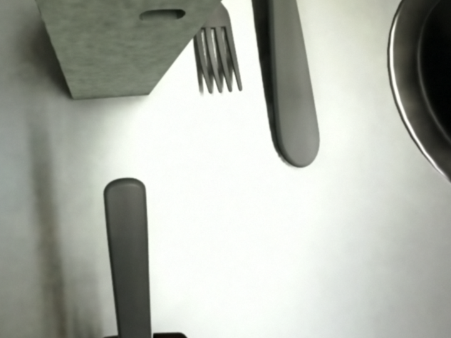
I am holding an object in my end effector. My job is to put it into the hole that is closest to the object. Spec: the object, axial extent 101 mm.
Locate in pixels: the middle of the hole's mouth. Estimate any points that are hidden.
(162, 15)
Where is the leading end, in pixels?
(124, 178)
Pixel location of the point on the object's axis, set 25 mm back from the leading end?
(133, 312)
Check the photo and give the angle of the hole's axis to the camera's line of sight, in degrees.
65 deg
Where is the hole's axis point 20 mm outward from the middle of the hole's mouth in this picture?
(175, 135)
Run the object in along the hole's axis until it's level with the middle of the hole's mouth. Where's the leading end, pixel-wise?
(110, 27)
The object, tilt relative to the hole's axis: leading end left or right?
Right
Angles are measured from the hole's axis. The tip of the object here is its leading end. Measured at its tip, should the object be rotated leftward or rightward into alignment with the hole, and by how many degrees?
Leftward, 3°
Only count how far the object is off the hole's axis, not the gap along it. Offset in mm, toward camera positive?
-2.5 mm
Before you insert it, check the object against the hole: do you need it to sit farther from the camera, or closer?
Closer
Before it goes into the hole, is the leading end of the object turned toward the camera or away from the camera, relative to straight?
toward
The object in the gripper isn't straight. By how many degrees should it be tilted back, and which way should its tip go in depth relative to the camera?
17°, tip away from the camera
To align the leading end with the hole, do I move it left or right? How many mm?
Right, 9.0 mm
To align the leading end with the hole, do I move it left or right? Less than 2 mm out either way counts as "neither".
Right
